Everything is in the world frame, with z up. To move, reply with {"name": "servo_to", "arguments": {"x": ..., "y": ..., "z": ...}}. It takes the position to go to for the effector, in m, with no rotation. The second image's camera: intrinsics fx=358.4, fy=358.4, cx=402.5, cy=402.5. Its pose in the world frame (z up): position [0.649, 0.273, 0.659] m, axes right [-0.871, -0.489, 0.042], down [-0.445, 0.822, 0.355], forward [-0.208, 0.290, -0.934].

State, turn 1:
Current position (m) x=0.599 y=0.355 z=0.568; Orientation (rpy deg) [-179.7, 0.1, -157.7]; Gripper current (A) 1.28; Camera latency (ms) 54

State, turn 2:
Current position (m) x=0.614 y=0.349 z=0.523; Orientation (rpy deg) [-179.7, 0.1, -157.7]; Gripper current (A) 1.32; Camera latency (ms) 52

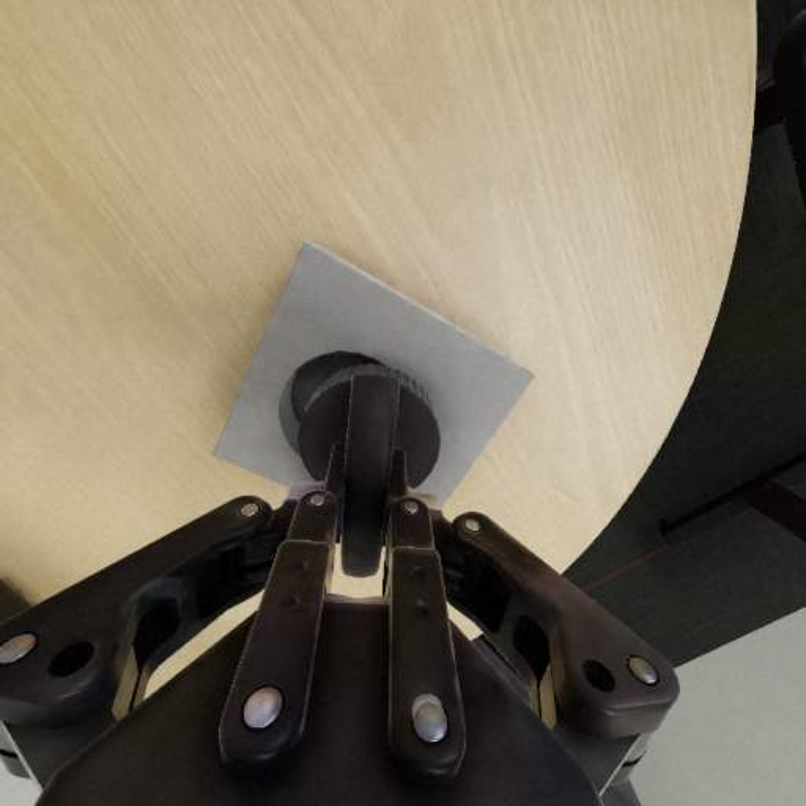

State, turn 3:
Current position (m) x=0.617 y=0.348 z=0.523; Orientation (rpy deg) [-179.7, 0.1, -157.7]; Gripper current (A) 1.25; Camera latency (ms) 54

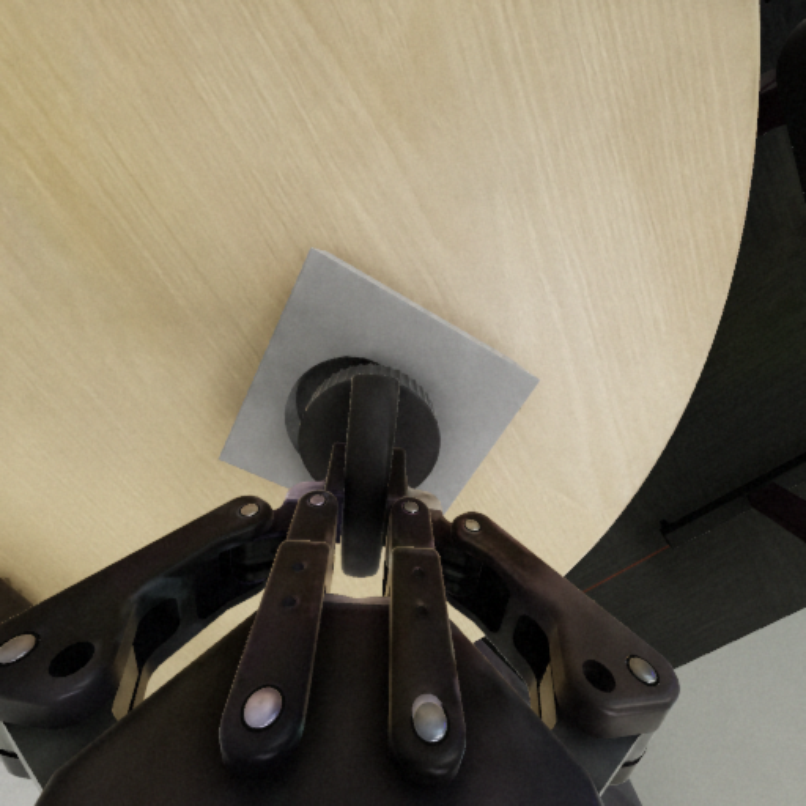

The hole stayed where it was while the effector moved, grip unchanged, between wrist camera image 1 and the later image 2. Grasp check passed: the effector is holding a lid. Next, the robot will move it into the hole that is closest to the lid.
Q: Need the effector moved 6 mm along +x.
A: {"name": "servo_to", "arguments": {"x": 0.623, "y": 0.348, "z": 0.523}}
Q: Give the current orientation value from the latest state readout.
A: [-179.7, 0.1, -157.7]
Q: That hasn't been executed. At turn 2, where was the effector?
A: x=0.614 y=0.349 z=0.523
